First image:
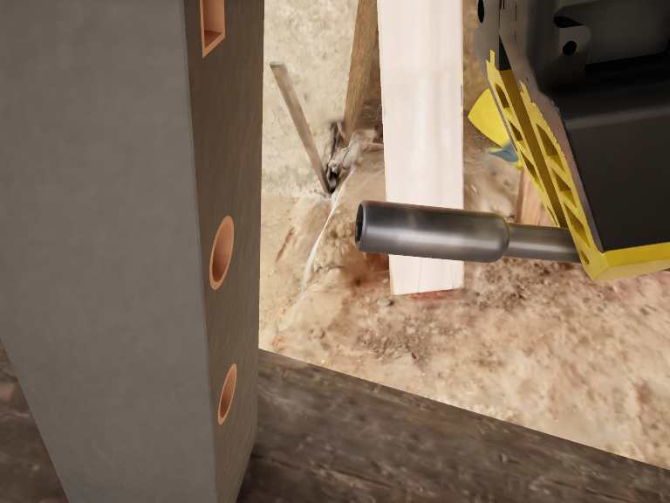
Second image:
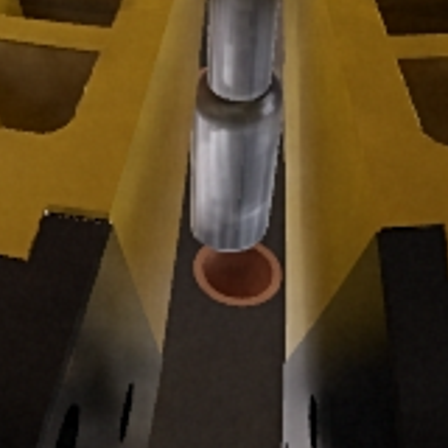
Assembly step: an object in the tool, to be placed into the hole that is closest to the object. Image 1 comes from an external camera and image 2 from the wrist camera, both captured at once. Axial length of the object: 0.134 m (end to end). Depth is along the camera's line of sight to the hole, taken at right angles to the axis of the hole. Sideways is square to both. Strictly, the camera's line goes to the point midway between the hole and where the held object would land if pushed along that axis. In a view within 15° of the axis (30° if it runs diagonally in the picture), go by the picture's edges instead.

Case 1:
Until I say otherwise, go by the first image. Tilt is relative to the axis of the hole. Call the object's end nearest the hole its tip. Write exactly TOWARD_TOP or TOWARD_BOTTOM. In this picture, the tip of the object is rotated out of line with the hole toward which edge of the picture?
TOWARD_BOTTOM

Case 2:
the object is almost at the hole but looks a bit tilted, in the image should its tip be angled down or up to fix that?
its tip should be angled up.

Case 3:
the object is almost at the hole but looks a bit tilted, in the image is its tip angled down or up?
its tip is angled down.

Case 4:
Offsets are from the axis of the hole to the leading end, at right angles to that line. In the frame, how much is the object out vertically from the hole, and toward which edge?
13.2 mm, toward the top edge

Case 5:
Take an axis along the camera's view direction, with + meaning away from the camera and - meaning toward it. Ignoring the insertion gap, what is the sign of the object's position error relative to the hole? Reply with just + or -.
+

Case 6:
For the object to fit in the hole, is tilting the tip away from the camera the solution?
Yes

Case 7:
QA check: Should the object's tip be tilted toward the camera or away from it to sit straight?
The tip should be tilted 11° away from the camera.
